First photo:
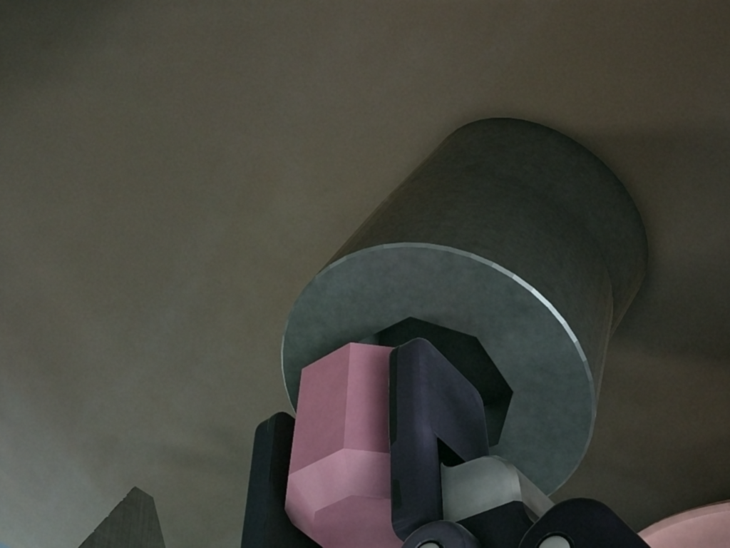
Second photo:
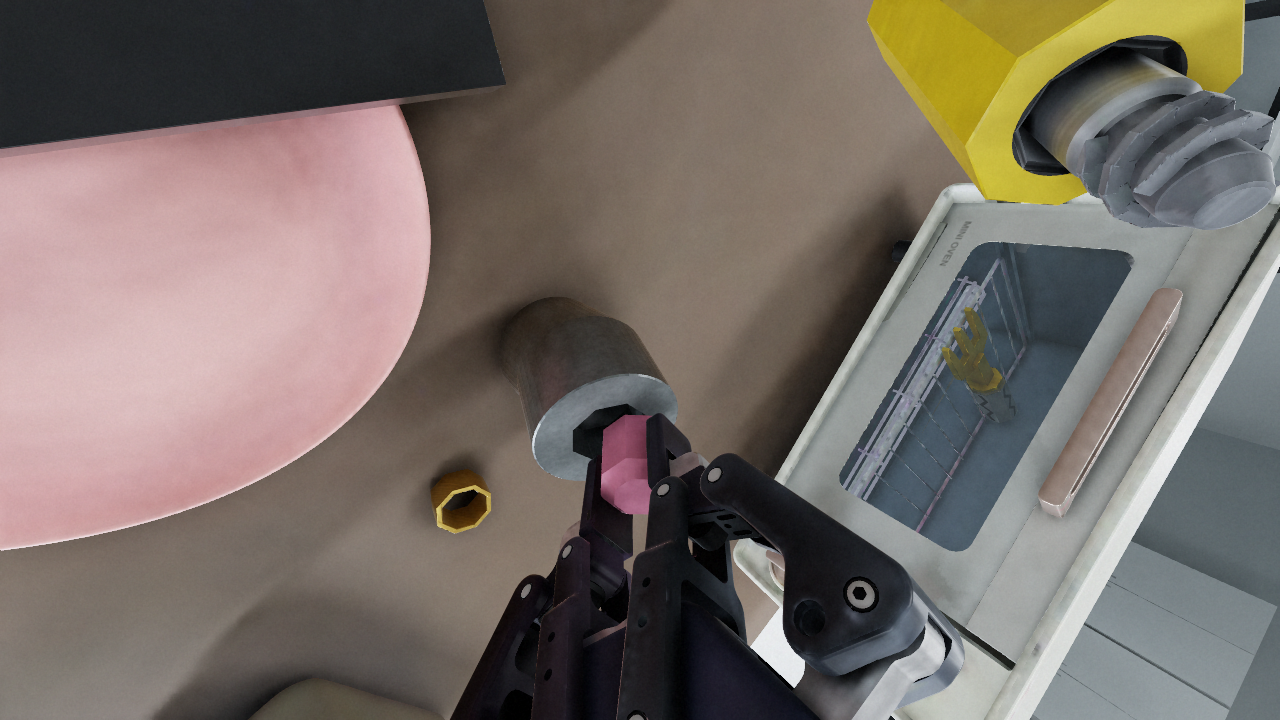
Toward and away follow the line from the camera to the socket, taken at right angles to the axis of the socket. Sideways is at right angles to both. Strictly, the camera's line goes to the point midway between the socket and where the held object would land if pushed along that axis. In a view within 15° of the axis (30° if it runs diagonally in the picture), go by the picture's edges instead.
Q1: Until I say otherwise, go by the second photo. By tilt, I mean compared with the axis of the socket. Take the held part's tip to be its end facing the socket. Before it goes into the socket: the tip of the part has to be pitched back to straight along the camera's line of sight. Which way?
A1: Toward the lens
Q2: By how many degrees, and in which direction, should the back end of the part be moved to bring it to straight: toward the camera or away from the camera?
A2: 15°, away from the camera
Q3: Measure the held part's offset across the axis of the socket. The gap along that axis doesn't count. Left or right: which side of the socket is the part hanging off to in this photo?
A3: right
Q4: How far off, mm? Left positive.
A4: -9 mm
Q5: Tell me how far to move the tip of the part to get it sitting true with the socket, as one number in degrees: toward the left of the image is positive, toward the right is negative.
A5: 15°
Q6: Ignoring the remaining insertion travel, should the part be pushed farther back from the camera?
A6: No.
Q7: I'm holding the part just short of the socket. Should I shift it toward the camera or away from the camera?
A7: I should shift it toward the camera.
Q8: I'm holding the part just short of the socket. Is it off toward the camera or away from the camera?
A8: It's off away from the camera.
